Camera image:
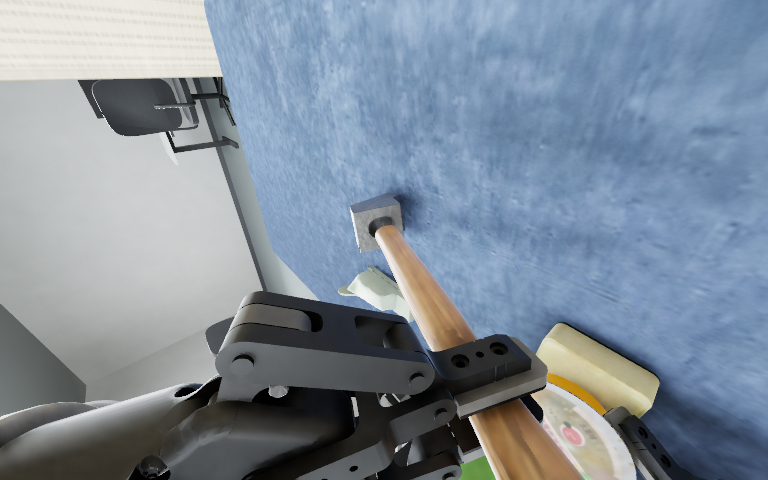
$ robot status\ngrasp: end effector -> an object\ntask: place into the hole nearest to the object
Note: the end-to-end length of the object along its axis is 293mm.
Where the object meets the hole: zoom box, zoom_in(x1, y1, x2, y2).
zoom_in(340, 200, 440, 300)
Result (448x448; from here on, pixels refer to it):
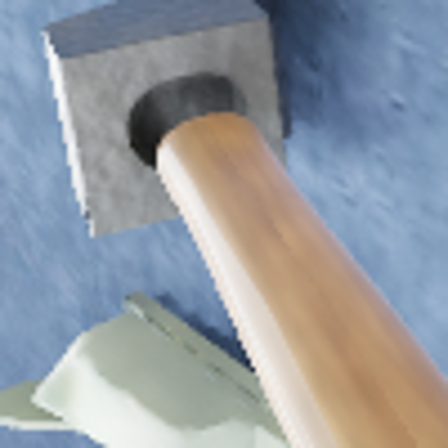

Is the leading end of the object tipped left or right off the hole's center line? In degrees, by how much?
2.1 degrees right

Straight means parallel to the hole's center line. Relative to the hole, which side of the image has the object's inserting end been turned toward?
Right

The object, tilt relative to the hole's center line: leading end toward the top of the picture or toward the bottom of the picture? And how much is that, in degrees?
1.0 degrees down

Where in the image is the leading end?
(209, 152)

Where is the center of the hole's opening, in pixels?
(188, 122)

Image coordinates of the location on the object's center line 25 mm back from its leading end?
(230, 187)

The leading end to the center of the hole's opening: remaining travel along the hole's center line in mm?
Hard to tell from this far: about 0 to 23 mm. A closer look would help.

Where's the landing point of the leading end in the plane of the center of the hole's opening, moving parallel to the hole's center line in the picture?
(194, 130)
